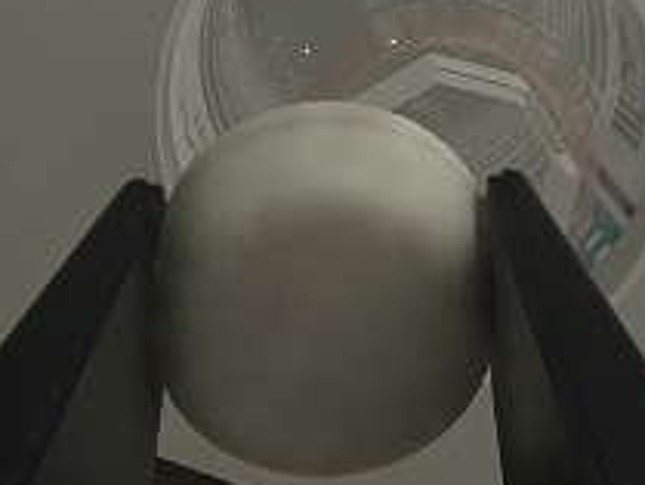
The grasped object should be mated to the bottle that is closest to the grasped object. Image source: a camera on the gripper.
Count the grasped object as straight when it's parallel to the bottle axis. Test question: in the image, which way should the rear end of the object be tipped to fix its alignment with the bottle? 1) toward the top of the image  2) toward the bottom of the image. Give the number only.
1
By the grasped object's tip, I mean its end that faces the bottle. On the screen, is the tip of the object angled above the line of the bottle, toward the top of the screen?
Yes
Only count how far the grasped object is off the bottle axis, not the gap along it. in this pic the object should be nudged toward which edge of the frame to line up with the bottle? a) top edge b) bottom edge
a
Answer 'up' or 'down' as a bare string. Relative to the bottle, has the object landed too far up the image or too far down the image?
down
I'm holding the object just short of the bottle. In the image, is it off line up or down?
down
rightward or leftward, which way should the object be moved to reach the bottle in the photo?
rightward
